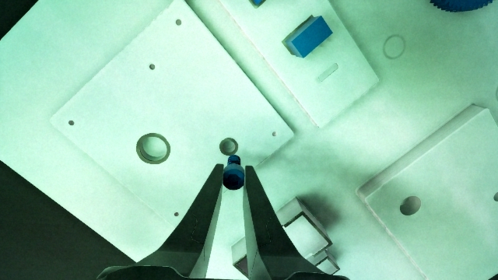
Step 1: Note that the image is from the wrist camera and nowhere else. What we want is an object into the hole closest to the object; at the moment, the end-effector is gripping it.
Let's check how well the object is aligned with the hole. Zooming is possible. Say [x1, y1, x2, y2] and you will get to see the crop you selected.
[170, 90, 270, 190]
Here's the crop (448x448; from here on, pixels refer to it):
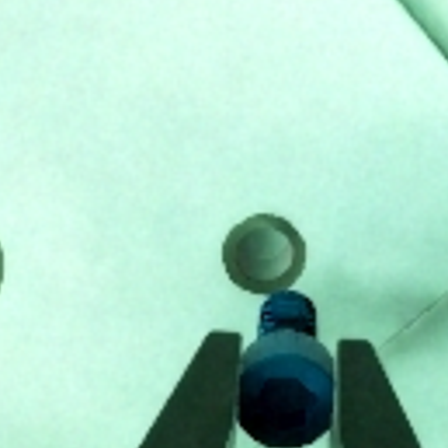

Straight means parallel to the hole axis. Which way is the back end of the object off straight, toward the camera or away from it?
Toward the camera, by 2.0°.

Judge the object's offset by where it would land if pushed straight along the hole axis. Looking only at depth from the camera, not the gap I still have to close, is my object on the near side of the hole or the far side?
It's on the far side.

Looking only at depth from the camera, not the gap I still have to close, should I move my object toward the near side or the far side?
Toward the near side.

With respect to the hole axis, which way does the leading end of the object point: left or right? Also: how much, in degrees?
Right, 3.8°

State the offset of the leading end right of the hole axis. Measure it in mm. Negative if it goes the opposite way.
2.2

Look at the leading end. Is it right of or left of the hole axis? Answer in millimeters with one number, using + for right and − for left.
2.2

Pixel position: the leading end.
(288, 315)

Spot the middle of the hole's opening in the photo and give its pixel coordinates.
(264, 255)

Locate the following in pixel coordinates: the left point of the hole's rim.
(234, 259)

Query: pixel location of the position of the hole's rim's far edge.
(268, 282)

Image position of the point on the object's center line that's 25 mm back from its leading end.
(286, 393)

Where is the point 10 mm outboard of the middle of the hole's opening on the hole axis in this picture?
(267, 279)

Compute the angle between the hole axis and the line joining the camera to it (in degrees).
20.5°

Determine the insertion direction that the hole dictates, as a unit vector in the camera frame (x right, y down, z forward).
[-0.11, -0.33, 0.94]

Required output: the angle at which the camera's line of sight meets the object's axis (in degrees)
21.5°

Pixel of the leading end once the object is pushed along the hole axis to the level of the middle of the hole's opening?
(280, 266)

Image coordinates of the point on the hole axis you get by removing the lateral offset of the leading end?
(270, 303)
